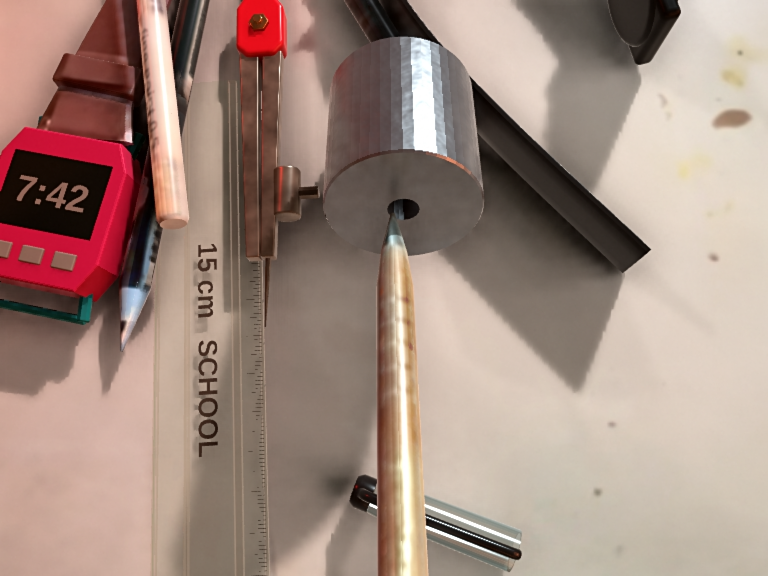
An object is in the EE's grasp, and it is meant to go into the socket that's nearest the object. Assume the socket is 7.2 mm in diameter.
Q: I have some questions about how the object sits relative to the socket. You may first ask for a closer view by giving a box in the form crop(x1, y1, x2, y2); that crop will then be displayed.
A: crop(310, 130, 500, 320)
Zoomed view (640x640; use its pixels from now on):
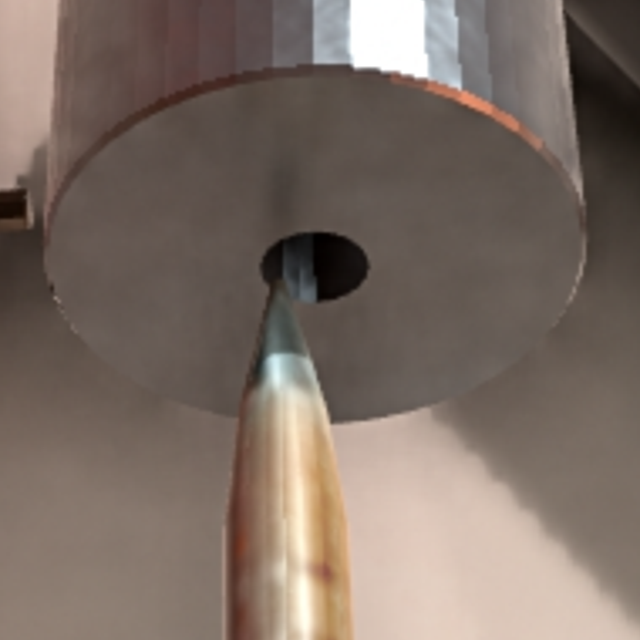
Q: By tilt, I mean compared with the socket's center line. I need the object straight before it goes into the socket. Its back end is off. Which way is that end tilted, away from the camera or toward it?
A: Toward the camera.
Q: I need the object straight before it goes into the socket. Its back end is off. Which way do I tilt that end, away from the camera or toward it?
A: Away from the camera.
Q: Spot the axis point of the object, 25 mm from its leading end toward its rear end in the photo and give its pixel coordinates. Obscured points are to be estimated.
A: [285, 573]
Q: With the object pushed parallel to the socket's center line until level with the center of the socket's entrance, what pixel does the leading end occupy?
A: [278, 261]
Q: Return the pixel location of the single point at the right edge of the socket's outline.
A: [369, 266]
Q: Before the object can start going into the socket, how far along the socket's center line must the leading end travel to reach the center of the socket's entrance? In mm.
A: 2.0 mm
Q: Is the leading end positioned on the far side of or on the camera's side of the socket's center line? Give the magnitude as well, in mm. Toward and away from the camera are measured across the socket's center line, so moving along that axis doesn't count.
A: camera's side, 0.7 mm
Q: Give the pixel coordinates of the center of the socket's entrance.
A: [314, 267]
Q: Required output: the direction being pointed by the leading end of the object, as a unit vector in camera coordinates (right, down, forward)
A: [-0.01, -0.75, 0.66]
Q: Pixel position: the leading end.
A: [279, 283]
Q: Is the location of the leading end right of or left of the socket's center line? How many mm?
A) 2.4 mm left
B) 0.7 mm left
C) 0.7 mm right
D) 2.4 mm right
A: A
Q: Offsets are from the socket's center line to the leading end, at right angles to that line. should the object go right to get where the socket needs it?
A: yes
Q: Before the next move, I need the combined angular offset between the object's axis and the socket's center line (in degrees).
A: 8°
